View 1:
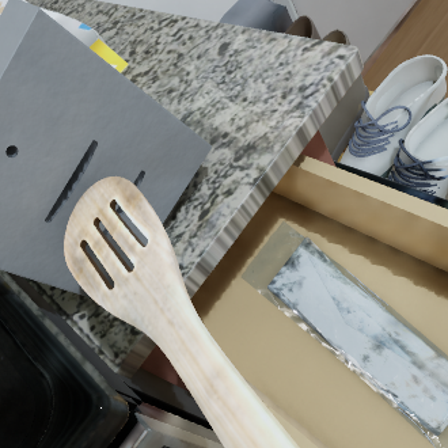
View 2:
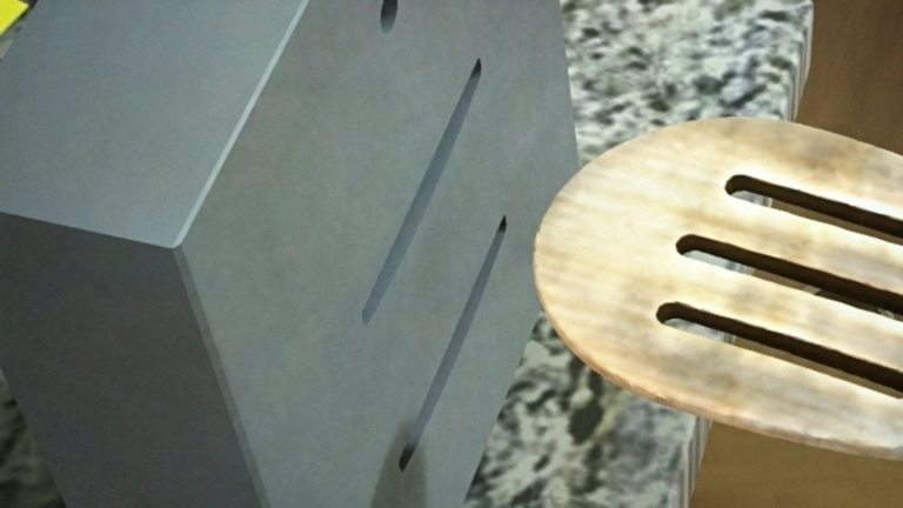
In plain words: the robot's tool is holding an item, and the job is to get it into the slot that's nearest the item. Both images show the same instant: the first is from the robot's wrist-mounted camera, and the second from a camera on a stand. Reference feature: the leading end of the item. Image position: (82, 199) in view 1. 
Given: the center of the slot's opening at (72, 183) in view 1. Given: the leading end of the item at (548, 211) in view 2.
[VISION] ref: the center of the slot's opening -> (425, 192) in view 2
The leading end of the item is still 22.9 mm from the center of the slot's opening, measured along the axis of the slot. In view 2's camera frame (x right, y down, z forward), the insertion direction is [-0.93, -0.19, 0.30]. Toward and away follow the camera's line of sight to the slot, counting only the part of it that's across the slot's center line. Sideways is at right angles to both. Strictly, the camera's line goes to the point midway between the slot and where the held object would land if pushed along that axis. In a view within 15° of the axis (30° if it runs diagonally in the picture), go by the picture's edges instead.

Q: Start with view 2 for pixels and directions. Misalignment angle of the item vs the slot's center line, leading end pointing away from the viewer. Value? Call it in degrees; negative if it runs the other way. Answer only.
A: +7
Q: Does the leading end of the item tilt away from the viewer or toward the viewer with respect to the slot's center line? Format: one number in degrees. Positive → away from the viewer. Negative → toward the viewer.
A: +7
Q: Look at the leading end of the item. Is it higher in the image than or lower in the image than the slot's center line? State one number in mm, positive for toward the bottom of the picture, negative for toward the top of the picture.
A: -0.9
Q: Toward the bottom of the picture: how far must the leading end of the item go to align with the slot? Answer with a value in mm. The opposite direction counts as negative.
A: +0.9
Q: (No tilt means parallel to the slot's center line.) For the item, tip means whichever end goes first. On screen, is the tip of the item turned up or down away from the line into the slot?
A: up
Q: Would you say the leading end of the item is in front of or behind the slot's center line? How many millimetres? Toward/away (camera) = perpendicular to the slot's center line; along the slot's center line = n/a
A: 5.0 mm in front
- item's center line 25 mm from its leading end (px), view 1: (98, 222)
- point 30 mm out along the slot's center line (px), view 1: (96, 203)
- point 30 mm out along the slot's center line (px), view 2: (597, 226)
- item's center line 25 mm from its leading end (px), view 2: (690, 251)
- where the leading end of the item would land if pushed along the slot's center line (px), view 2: (417, 185)
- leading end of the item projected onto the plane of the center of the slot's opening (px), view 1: (64, 183)
